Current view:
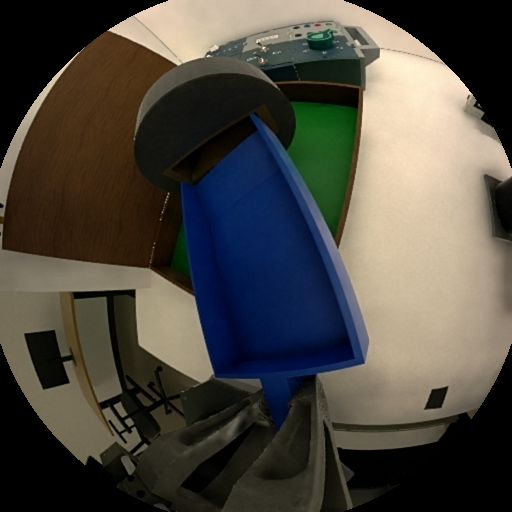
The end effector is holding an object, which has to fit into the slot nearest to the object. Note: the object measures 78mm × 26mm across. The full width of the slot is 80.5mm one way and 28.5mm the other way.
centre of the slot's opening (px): x=218, y=149
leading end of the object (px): x=224, y=157
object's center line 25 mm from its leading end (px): x=230, y=179
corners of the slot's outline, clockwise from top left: x=170, y=169, x=255, y=111, x=269, y=134, x=192, y=180
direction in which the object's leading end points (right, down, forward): [-0.27, -0.90, 0.33]
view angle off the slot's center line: 45.2 deg
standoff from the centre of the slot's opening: 14 mm
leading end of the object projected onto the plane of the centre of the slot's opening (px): x=220, y=145
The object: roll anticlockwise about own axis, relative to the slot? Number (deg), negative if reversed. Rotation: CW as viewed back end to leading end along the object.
11.3
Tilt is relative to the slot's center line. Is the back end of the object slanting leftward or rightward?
It slants leftward.
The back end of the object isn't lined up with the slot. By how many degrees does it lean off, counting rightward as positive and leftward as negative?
-1.6°
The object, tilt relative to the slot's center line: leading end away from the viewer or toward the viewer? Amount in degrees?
9.4 deg away
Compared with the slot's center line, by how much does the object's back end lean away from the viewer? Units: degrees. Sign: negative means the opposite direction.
-9.4
